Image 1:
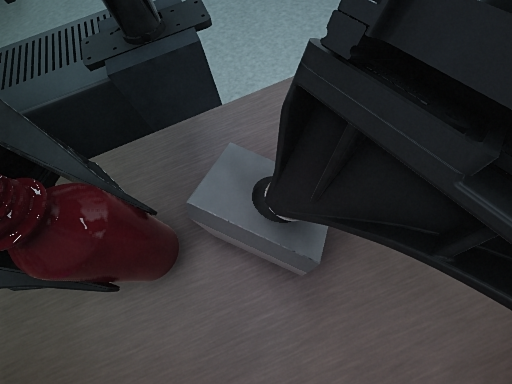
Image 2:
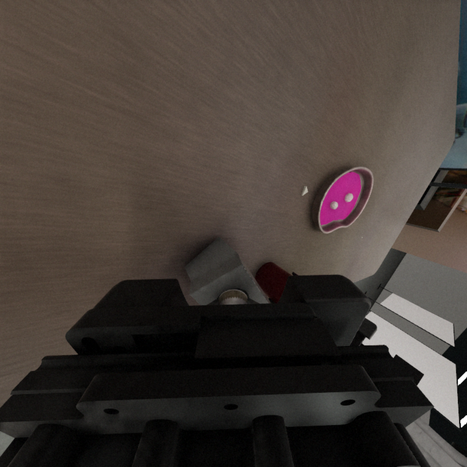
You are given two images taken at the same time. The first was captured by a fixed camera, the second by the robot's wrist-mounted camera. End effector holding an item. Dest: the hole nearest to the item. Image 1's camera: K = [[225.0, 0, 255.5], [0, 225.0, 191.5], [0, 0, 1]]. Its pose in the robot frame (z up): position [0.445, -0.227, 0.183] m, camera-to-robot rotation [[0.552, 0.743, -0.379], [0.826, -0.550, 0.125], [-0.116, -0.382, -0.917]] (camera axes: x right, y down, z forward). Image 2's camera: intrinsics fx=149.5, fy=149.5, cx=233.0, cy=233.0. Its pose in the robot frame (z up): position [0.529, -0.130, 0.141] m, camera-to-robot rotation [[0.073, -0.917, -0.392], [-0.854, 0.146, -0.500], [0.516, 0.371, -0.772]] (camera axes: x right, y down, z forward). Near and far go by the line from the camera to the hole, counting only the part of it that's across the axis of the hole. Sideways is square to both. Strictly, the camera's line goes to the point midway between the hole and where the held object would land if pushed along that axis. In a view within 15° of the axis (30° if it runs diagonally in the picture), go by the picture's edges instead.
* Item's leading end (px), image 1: [287, 200]
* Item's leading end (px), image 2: [233, 300]
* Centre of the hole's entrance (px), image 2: [233, 301]
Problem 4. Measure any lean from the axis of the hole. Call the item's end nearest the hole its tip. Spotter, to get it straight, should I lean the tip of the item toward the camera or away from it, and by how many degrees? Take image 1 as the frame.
Away from the camera, 7°
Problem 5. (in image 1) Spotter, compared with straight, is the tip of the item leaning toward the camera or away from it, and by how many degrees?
Toward the camera, 7°
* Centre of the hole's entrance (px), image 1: [278, 197]
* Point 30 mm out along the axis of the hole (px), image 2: [238, 328]
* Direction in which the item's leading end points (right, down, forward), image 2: [-0.03, -0.39, 0.92]
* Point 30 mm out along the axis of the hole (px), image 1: [293, 168]
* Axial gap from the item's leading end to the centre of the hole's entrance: 0.40 cm
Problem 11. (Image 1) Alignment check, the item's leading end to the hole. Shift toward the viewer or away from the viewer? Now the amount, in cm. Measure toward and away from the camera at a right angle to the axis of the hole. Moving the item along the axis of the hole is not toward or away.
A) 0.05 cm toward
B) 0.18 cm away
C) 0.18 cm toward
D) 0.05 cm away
B
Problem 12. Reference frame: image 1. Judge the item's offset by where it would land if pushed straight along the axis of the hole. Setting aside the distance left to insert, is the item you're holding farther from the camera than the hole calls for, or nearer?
Nearer
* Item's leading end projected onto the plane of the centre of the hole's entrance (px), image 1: [285, 203]
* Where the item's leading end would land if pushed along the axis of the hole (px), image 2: [232, 297]
